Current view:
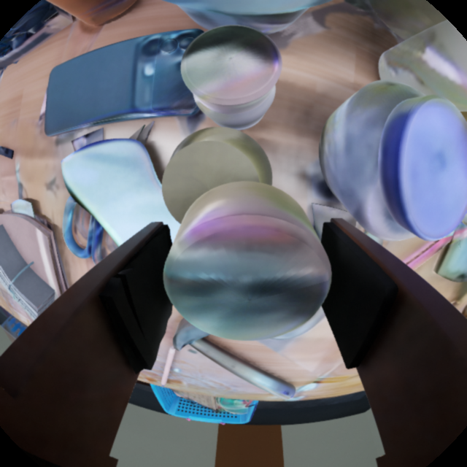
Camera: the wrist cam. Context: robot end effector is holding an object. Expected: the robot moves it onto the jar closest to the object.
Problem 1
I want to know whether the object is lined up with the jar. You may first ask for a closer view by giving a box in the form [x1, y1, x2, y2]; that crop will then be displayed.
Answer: [70, 100, 340, 370]
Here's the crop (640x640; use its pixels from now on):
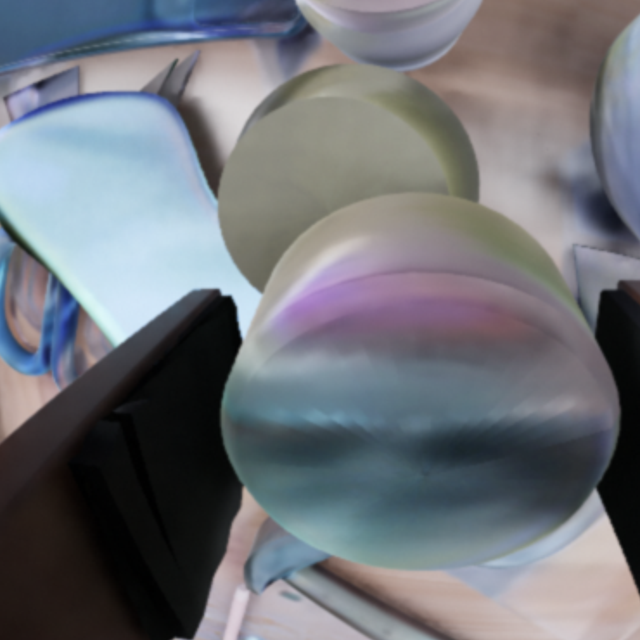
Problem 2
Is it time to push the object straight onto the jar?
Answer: No. Tilt the object's back end 3° left and 10° towards the camera, pivoting on its leading end. Move the object 17.8 mm left and 14.7 mm towards the camera. Then push it straight on.
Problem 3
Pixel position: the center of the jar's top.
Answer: [330, 212]
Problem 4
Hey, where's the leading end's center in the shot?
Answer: [418, 354]
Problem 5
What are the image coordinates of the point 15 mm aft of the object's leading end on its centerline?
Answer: [420, 427]
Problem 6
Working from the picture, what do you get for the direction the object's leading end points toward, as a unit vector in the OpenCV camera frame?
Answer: [0.03, -0.53, 0.85]
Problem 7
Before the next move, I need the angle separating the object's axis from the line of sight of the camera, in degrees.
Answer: 36
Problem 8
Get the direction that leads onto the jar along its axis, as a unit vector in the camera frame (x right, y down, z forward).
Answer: [0.04, -0.37, 0.93]
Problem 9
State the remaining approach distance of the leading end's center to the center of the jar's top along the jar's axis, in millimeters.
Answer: Hard to tell when looking along the axis: roughly 5 to 16 mm. A look from the side would settle it.
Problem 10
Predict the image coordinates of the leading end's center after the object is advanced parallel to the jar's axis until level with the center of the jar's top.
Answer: [416, 319]
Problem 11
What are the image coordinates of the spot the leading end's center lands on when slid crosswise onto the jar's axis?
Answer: [316, 230]
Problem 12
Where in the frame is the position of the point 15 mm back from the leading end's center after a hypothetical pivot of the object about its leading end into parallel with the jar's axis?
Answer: [420, 410]
